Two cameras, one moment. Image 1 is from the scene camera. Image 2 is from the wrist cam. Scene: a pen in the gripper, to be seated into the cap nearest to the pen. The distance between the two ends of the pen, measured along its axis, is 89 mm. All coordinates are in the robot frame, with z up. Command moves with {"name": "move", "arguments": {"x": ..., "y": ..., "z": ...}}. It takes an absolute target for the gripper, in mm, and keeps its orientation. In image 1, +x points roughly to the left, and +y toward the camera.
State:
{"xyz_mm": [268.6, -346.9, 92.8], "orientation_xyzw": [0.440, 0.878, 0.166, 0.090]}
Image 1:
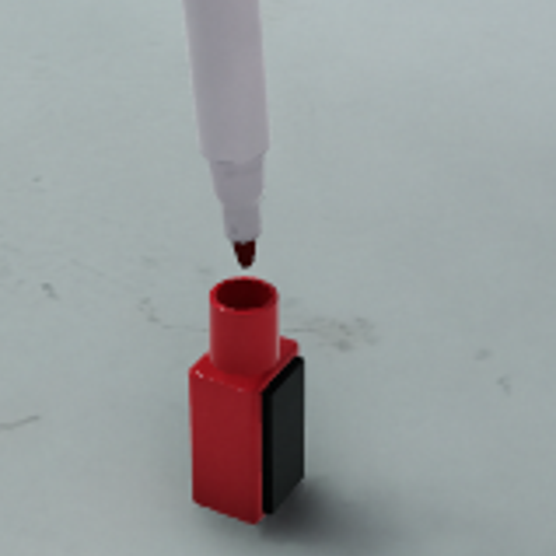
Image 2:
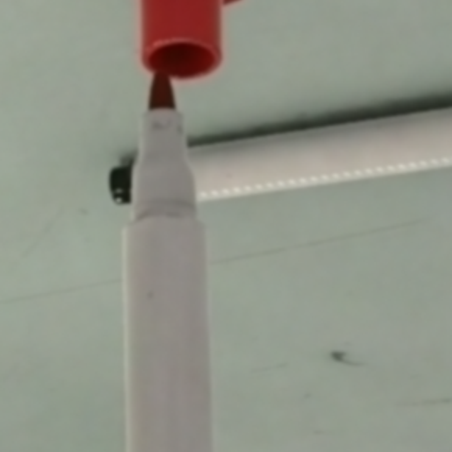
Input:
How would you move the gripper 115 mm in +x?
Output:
{"name": "move", "arguments": {"x": 383.6, "y": -346.9, "z": 92.8}}
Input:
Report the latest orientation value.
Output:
[0.440, 0.878, 0.166, 0.090]
